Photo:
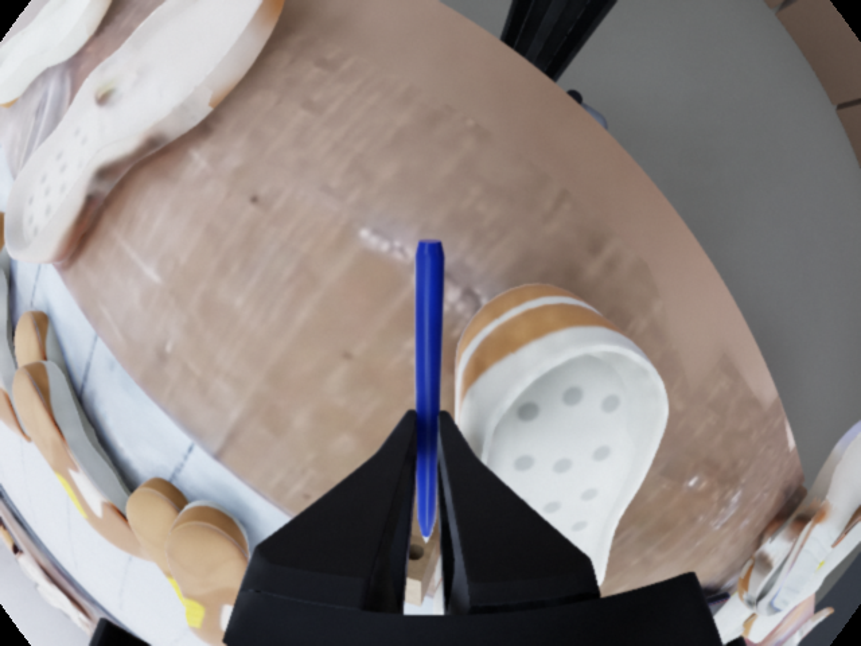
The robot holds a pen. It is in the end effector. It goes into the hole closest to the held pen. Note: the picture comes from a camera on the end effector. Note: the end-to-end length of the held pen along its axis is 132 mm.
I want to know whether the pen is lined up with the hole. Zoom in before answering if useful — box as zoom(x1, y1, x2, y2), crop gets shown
zoom(350, 470, 490, 610)
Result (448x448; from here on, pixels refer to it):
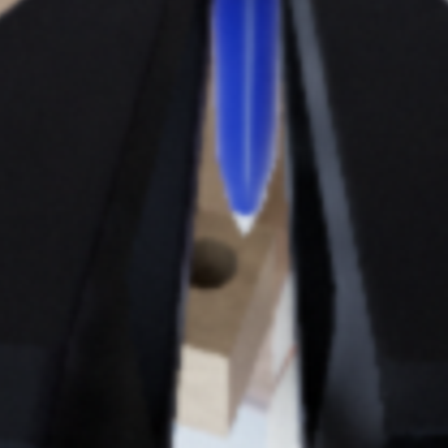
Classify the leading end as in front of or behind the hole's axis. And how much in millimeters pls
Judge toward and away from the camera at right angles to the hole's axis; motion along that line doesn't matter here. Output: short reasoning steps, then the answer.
Leading end at (245, 230), hole at (206, 263)
Gap along the axis ≈ 17.5 mm
Pushed straight in, it lands at (244, 284)
Its miss has a component of 20.5 px toward the viewer
Scale that way ≈ 5.26 px/mm
Offset = 20.5 / 5.26 = 3.9 mm
Answer: In front, 3.9 mm
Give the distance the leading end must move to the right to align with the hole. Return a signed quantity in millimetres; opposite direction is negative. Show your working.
Leading end at (245, 230), hole at (206, 263)
Gap along the axis ≈ 17.5 mm
Pushed straight in, it lands at (244, 284)
Its miss has a component of 37.8 px to the right
Scale that way ≈ 6.43 px/mm
Offset = 37.8 / 6.43 = 5.9 mm
Answer: -5.9
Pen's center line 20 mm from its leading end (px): (246, 154)
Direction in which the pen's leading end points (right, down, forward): [-0.01, 0.92, 0.39]
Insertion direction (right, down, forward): [-0.02, 0.91, 0.41]
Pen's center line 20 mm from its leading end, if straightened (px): (247, 156)
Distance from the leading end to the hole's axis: 7.0 mm
